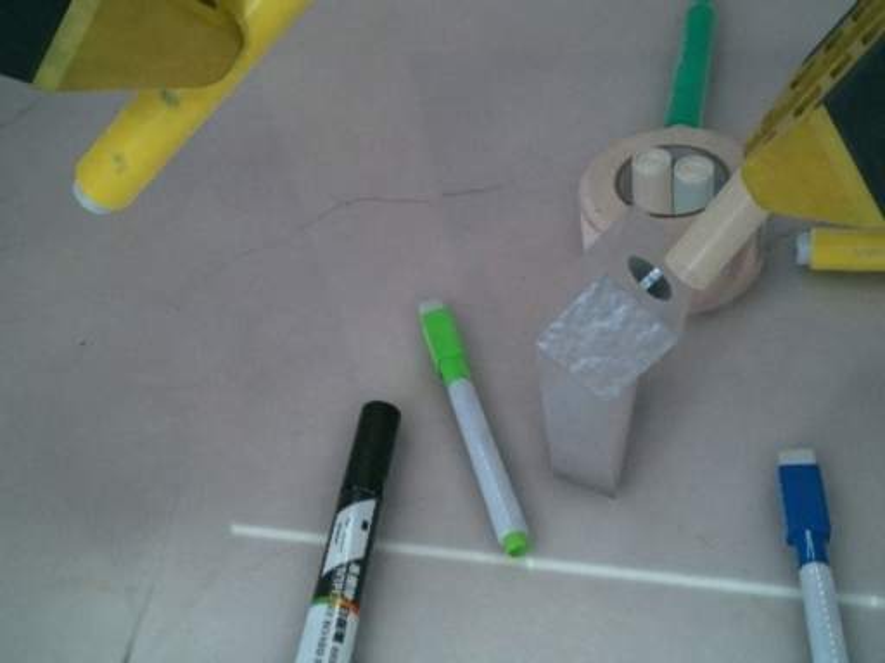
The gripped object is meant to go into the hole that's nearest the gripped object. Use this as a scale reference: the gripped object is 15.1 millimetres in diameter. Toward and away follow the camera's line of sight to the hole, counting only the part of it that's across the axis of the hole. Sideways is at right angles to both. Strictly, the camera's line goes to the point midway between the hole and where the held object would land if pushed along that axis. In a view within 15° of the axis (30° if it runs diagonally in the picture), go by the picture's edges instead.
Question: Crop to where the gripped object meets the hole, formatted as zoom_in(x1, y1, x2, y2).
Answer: zoom_in(580, 130, 800, 350)
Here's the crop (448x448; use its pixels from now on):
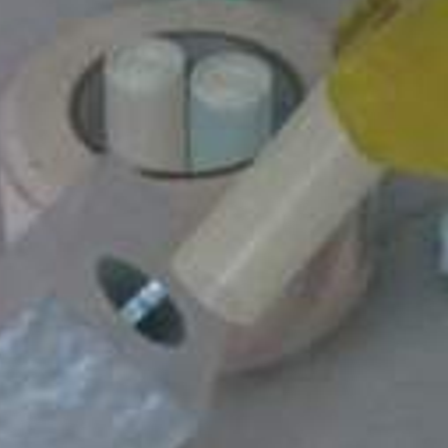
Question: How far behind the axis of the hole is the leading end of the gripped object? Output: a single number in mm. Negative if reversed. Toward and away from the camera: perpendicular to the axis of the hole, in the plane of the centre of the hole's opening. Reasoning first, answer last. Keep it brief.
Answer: Leading end at (213, 291), hole at (141, 301)
Gap along the axis ≈ 7.7 mm
Pushed straight in, it lands at (177, 324)
Its miss has a component of 9.4 px away from the viewer
Scale that way ≈ 2.76 px/mm
Offset = 9.4 / 2.76 = 3.4 mm
Answer: +3.4
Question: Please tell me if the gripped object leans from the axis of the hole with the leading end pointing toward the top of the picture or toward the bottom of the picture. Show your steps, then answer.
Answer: Leading end at (213, 291)
20 mm back along its center line: (301, 187)
If it were straight, that would be at (311, 201)
The difference has a component of 17.3 px toward the top of the picture
At about 7.11 px/mm, that's 17.3 / 7.11 = 2.4 mm
Its tail end leans asin(2.4 / 20) = 7° that way, so its leading end points toward the bottom of the picture
Answer: down
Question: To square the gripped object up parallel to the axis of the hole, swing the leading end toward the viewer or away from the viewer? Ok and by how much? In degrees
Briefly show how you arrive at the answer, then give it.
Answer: Leading end at (213, 291)
20 mm back along its center line: (301, 187)
If it were straight, that would be at (311, 201)
The difference has a component of 4.1 px away from the viewer
At about 2.39 px/mm, that's 4.1 / 2.39 = 1.7 mm
Its tail end leans asin(1.7 / 20) = 5° that way, so its leading end points toward the viewer
Answer: away, 5 deg
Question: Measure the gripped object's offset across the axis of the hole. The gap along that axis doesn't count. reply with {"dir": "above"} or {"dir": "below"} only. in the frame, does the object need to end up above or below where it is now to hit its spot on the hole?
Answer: {"dir": "above"}
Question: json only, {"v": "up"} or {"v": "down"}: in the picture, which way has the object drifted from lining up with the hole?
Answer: {"v": "down"}
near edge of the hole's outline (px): (122, 318)
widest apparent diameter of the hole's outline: 118 px
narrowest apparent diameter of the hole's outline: 48 px
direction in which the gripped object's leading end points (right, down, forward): [-0.52, 0.72, 0.46]
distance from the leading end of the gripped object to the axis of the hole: 6.9 mm
